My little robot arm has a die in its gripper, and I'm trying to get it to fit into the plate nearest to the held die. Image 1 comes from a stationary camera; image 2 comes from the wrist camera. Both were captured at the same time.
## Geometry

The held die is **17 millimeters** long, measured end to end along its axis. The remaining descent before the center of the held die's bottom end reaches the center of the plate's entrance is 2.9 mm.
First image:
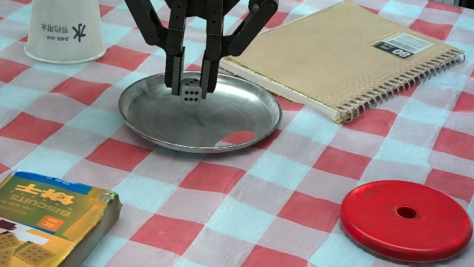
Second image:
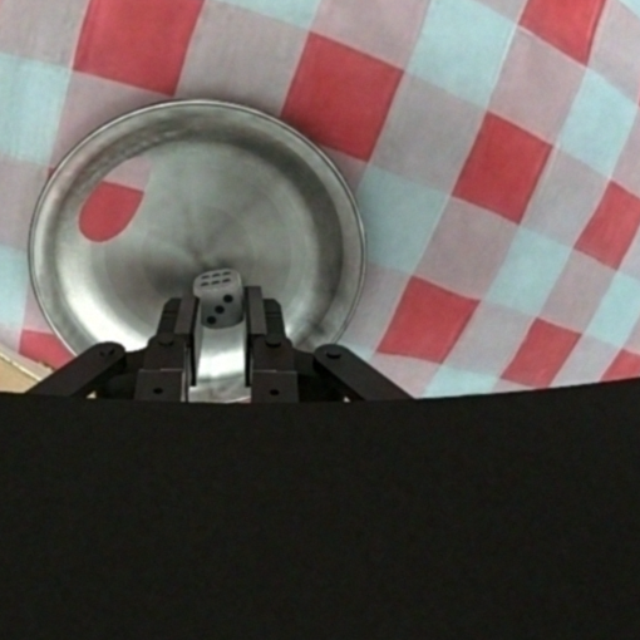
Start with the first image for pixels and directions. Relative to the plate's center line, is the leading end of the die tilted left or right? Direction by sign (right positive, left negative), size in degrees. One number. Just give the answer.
-1
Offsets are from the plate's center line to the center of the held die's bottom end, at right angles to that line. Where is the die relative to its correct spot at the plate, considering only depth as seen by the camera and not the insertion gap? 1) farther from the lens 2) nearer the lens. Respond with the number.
1
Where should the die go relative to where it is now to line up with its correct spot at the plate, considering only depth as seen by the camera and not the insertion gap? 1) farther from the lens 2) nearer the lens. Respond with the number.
2
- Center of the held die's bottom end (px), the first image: (189,100)
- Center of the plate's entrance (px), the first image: (200,108)
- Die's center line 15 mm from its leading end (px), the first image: (191,84)
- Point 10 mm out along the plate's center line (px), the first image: (201,97)
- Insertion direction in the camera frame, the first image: [-0.08, 0.87, 0.48]
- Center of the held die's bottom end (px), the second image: (220,288)
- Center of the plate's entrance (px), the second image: (195,271)
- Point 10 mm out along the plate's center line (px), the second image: (194,282)
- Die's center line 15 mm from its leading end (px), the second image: (219,307)
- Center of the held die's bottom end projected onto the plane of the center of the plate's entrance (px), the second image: (220,285)
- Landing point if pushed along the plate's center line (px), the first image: (189,103)
